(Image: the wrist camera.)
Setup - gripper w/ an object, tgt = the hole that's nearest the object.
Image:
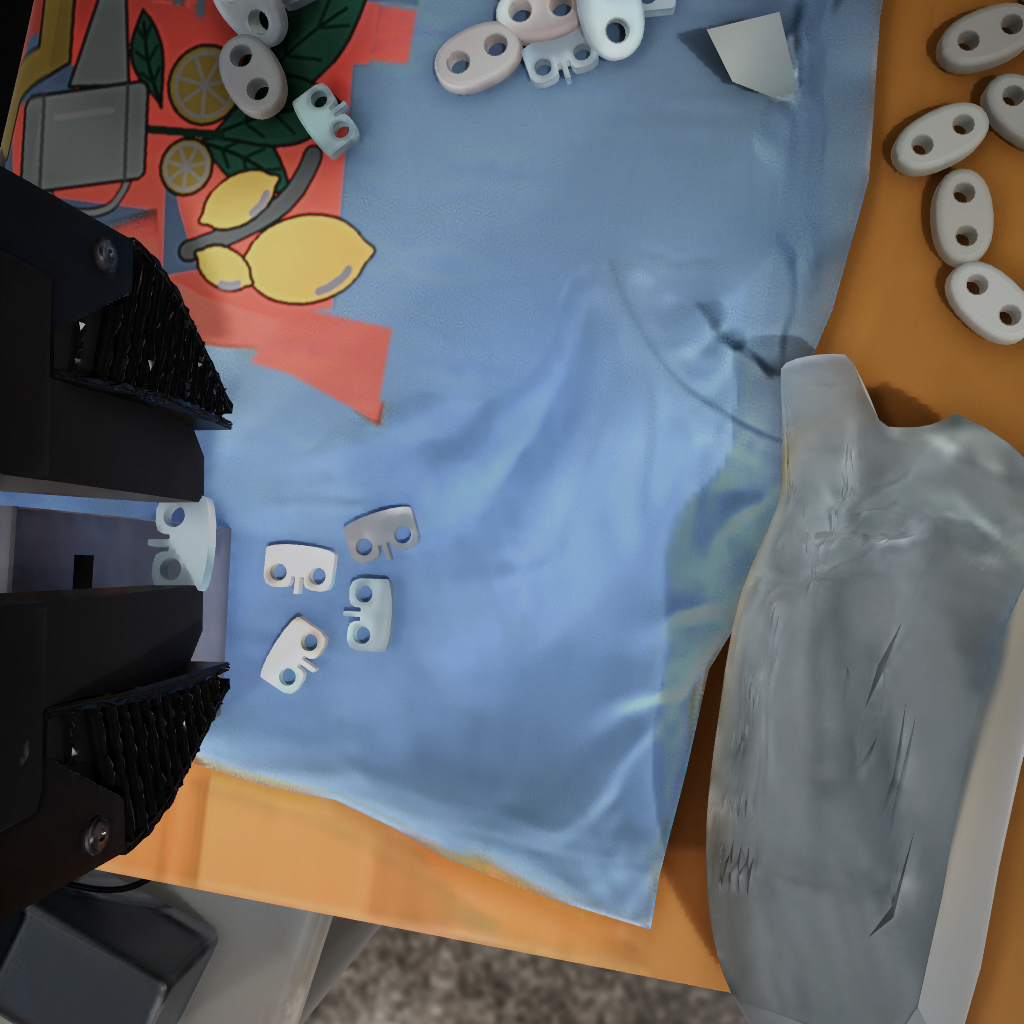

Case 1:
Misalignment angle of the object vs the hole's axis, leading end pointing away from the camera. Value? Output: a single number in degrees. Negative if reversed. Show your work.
Leading end at (151, 543)
10 mm back along its center line: (200, 543)
If it were straight, that would be at (201, 545)
The difference has a component of 0.4 px toward the camera
At about 2.3 px/mm, that's 0.4 / 2.3 = 0.2 mm
Its tail end leans asin(0.2 / 10) = 1° that way, so its leading end points away from the camera
=> +1
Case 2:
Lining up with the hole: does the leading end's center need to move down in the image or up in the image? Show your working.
Leading end at (151, 543), hole at (81, 611)
Gap along the axis ≈ 11.8 mm
Pushed straight in, it lands at (94, 541)
Its miss has a component of 70.9 px up in the image
Scale that way ≈ 5.23 px/mm
Offset = 70.9 / 5.23 = 13.6 mm
=> Down
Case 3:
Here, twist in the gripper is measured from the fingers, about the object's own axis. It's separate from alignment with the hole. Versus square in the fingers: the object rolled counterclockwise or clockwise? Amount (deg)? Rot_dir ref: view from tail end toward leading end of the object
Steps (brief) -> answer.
Across its leading end, its midline runs from (149, 579) to (154, 507)
Square in the fingers, that would run from (151, 579) to (152, 507)
So it's rolled about 7° clockwise
=> 7 degrees clockwise
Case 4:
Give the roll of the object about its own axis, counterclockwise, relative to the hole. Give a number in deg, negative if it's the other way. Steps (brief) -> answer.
Across its leading end, its midline runs from (149, 579) to (154, 507)
Matched to the hole, that would run from (150, 579) to (152, 507)
So it's rolled about 6° clockwise
=> -6
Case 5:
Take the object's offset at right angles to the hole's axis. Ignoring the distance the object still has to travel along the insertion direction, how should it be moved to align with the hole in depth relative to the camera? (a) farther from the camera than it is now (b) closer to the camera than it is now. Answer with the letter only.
b
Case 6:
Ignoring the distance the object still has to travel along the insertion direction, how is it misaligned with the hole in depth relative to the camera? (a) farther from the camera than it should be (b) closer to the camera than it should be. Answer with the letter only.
a
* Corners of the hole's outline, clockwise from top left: (74, 554), (93, 555), (87, 666), (67, 669)
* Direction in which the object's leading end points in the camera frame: [-0.99, 0.00, 0.16]
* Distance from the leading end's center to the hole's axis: 13.9 mm
